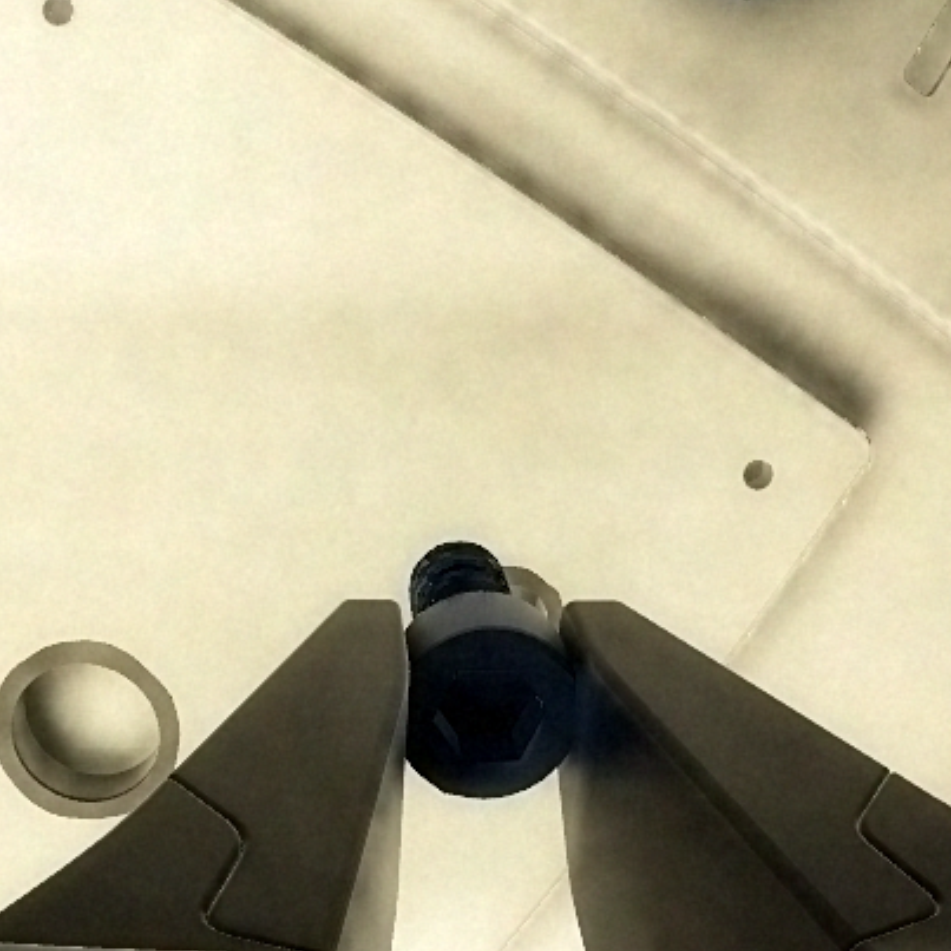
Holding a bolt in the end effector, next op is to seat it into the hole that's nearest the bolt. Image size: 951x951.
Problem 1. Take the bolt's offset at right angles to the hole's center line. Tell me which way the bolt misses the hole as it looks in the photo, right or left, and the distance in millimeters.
Left, 4 millimeters
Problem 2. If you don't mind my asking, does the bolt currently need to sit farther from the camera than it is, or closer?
farther
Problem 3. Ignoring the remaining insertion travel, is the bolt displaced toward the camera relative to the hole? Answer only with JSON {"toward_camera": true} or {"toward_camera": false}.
{"toward_camera": true}
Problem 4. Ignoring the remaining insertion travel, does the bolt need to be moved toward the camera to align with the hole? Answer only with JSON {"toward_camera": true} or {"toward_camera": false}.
{"toward_camera": false}
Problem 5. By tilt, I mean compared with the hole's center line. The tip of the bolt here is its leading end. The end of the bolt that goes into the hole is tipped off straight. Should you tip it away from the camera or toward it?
away
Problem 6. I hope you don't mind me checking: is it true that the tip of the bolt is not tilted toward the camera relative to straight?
No
